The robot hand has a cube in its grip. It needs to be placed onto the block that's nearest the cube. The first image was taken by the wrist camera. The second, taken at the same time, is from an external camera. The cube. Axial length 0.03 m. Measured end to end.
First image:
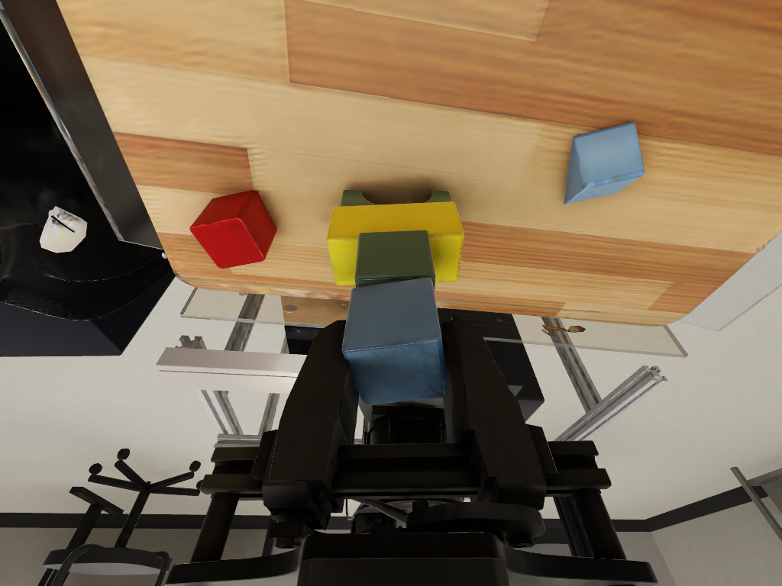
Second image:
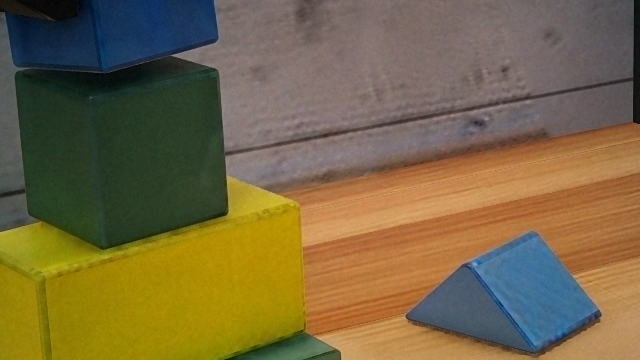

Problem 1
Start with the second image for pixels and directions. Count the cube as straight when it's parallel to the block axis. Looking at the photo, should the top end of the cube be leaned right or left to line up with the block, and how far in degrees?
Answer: Right, 4°
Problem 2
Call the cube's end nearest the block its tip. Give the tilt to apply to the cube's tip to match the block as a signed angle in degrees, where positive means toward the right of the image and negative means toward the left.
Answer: -4°
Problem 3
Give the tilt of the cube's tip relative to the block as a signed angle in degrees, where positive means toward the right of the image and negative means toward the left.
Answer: +4°
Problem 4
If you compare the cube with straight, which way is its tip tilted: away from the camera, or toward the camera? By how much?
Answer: Toward the camera, 5 degrees
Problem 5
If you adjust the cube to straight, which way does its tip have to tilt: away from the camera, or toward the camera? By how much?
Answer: Away from the camera, 5 degrees
